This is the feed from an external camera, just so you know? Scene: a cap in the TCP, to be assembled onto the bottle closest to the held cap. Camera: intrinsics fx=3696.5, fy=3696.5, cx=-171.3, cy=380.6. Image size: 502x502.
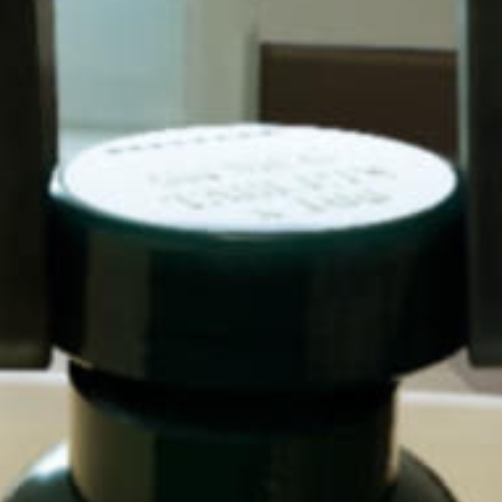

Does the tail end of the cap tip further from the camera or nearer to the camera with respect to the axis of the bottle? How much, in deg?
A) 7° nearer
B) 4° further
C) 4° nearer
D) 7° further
D

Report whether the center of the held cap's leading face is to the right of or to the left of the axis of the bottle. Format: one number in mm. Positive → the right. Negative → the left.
1.9

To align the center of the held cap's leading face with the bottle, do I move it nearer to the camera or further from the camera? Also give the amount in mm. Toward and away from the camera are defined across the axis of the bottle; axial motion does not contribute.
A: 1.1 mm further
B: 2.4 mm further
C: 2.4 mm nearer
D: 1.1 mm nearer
C

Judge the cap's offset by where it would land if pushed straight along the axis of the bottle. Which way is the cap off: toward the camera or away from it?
Away from the camera, 2.4 mm.

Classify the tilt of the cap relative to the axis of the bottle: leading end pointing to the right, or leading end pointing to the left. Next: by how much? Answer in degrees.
0°

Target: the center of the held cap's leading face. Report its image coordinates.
[254, 325]

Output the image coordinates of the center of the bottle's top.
[233, 366]

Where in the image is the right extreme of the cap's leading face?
[474, 329]

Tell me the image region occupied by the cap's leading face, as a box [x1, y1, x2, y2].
[37, 261, 473, 397]

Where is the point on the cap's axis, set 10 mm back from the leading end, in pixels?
[256, 221]

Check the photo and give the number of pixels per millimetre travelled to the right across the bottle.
11.0

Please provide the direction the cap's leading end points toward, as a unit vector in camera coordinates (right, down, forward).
[0.02, 0.95, 0.33]

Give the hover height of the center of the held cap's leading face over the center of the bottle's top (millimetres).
3.1 mm

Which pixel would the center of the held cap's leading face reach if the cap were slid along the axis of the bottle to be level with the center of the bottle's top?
[254, 355]
